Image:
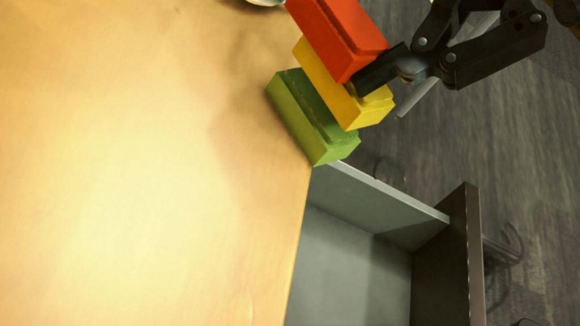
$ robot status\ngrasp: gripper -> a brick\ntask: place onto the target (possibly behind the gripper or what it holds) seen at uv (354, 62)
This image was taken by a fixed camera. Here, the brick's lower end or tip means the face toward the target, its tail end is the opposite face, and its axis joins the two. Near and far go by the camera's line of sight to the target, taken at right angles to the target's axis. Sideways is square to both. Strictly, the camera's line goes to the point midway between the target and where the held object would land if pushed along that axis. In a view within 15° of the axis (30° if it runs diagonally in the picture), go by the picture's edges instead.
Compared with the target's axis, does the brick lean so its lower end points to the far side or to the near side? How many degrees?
near side, 2.3 deg

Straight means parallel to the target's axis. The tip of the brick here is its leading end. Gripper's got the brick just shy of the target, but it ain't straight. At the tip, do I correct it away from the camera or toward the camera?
Away

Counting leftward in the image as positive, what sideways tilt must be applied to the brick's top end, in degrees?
-2.8°

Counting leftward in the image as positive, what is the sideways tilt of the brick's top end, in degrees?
2.8°

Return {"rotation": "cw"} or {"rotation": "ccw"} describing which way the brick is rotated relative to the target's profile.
{"rotation": "cw"}

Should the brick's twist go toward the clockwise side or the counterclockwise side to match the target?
counterclockwise
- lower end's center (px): (329, 42)
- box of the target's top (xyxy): [314, 24, 395, 103]

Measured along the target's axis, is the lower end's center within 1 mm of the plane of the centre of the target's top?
no
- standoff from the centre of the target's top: 5.9 mm
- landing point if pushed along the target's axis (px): (324, 49)
